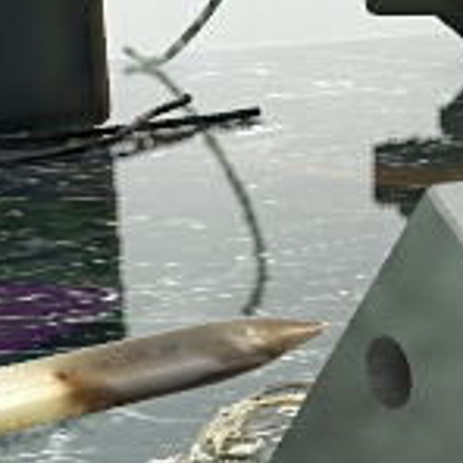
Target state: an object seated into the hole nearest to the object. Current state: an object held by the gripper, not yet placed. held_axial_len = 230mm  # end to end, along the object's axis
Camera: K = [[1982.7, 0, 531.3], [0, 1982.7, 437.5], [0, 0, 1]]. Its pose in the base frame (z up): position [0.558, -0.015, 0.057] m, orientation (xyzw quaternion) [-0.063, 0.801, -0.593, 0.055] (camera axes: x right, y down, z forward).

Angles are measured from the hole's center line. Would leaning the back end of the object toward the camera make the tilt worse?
No

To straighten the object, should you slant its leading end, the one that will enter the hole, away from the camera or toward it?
away
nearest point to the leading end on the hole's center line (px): (338, 384)

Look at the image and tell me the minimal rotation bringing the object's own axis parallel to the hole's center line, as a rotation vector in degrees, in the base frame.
[3, -2, 11]
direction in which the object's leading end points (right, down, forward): [0.85, -0.23, 0.47]
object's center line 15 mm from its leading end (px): (150, 365)
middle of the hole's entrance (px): (388, 372)
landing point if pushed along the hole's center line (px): (370, 317)
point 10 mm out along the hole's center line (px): (292, 395)

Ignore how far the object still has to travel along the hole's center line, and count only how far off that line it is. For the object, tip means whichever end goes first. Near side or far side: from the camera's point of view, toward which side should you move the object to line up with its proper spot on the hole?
Near side

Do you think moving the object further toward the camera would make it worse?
No

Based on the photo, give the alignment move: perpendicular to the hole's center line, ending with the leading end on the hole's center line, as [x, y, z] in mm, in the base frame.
[-1.8, 1.4, -4.5]
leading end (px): (320, 327)
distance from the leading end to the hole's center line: 5.0 mm
